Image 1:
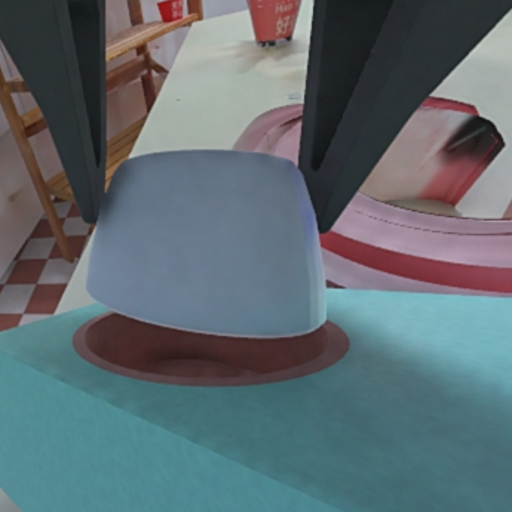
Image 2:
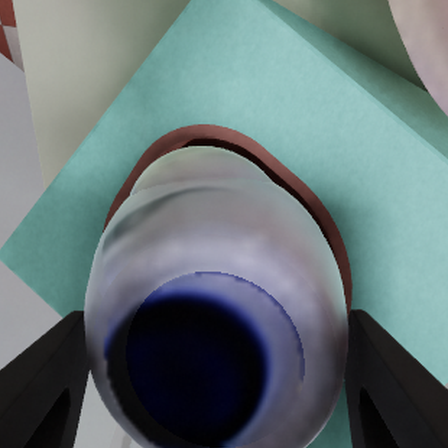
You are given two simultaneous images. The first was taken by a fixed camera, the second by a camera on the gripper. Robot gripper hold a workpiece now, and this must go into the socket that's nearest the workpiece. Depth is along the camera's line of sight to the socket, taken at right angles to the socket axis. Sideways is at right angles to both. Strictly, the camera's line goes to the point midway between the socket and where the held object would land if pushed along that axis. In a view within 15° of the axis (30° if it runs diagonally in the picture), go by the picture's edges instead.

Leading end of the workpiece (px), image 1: (192, 298)
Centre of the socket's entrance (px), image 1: (193, 324)
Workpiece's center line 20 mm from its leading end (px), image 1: (196, 230)
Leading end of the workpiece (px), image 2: (219, 276)
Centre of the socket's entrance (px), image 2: (222, 266)
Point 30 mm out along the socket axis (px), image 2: (197, 310)
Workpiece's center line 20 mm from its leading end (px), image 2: (218, 307)
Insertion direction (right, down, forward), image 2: [0.18, -0.11, 0.98]
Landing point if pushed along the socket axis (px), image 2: (224, 267)
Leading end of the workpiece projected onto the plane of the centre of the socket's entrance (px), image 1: (195, 324)

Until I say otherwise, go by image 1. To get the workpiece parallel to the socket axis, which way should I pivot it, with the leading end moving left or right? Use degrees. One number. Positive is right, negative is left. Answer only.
10

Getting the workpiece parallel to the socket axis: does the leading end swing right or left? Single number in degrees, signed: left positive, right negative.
-10

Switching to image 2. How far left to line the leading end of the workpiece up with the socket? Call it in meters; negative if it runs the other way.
0.001

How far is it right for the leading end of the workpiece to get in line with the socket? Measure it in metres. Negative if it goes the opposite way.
-0.001
